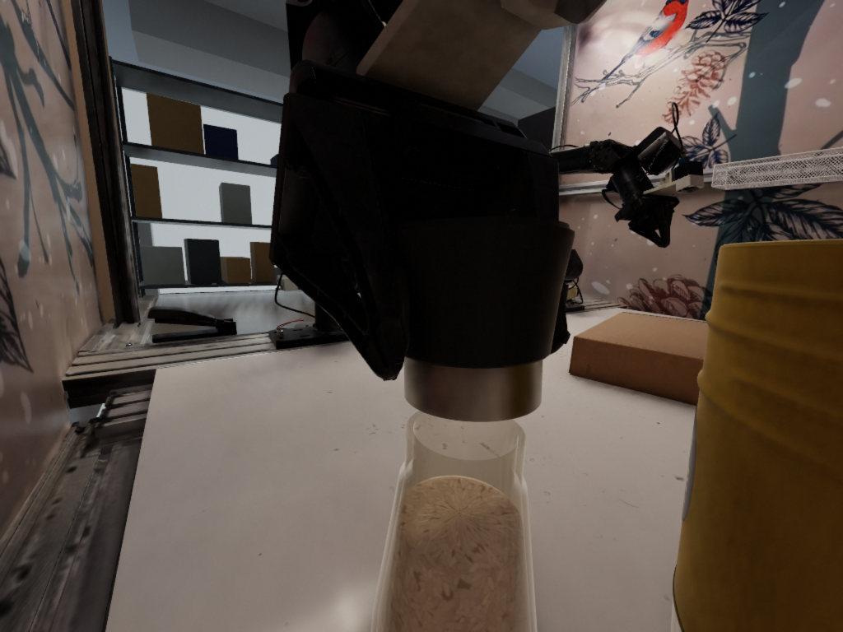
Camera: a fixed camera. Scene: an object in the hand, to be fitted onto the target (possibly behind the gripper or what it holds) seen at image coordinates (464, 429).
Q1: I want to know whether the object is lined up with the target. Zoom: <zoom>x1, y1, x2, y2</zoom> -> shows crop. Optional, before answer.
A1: <zoom>310, 190, 650, 530</zoom>
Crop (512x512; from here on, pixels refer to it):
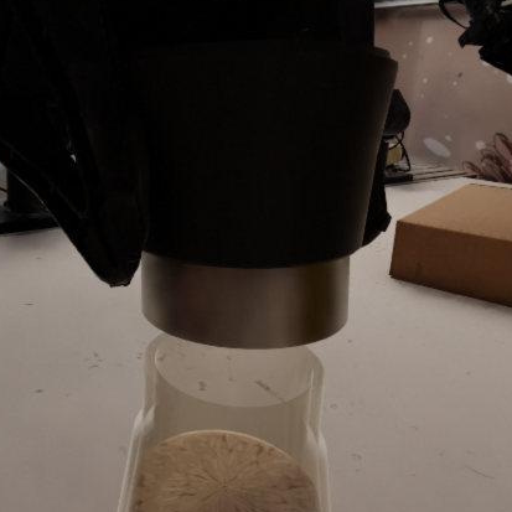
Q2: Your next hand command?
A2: Tilt the object's top 3.1° right and 3.6° toward the camera, pivoting on its bottom. Move the object 1 mm left and 7 mm toward the camera. Then push it straight on.
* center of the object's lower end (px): [241, 307]
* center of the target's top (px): [232, 360]
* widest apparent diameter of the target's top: 183 px
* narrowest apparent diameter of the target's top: 92 px
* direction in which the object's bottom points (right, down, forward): [0.01, 0.99, 0.12]
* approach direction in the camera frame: [-0.03, 0.98, 0.19]
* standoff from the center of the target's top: 10 mm
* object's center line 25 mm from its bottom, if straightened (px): [248, 202]
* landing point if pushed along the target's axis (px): [239, 346]
